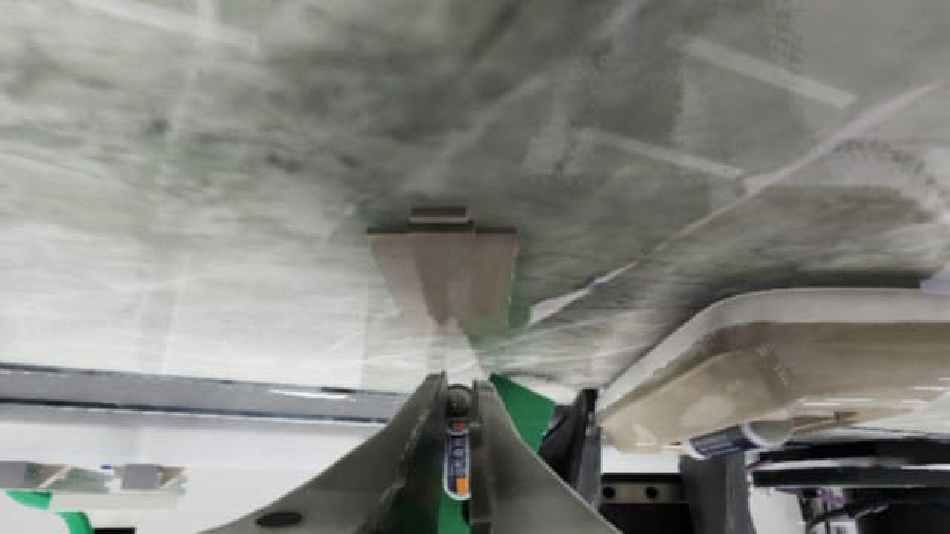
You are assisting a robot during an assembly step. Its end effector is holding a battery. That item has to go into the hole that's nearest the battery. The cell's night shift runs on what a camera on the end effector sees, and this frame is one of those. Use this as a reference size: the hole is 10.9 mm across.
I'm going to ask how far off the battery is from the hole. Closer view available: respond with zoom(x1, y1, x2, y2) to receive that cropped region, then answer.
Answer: zoom(400, 374, 560, 534)
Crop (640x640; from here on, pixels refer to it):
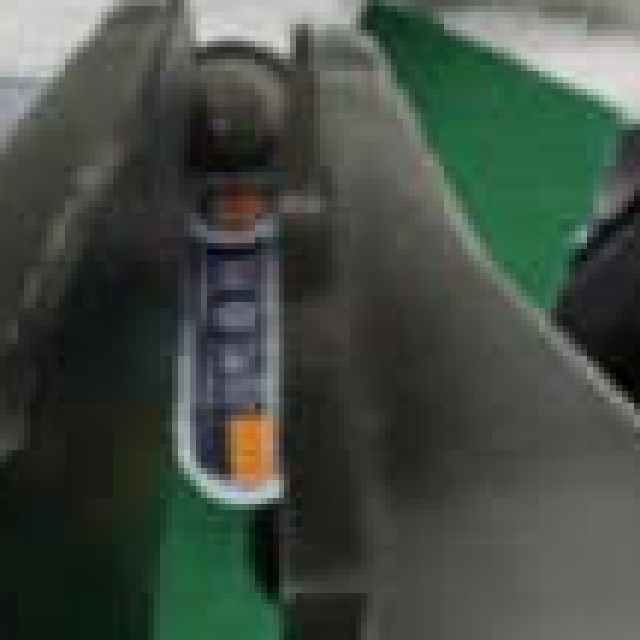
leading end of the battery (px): (247, 441)
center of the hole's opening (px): (320, 542)
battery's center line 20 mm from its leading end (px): (239, 297)
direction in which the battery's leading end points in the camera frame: [0.01, 0.75, 0.66]

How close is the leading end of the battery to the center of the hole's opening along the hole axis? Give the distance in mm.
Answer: Can't tell exactly when looking along the axis: probably 0 to 12 mm. A look from the side would help.
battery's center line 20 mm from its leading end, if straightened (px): (244, 432)
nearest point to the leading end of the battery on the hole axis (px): (320, 543)
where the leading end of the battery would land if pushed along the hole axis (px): (247, 442)

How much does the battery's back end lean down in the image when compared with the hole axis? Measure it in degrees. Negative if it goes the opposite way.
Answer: -26

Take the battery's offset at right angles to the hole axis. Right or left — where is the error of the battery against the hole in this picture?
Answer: Left

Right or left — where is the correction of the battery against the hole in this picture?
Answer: Right

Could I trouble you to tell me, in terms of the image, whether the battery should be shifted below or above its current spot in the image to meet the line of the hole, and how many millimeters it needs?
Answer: Below, 7 mm

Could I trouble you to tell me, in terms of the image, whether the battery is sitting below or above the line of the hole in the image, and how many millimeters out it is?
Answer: Above, 7 mm
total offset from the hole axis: 9 mm
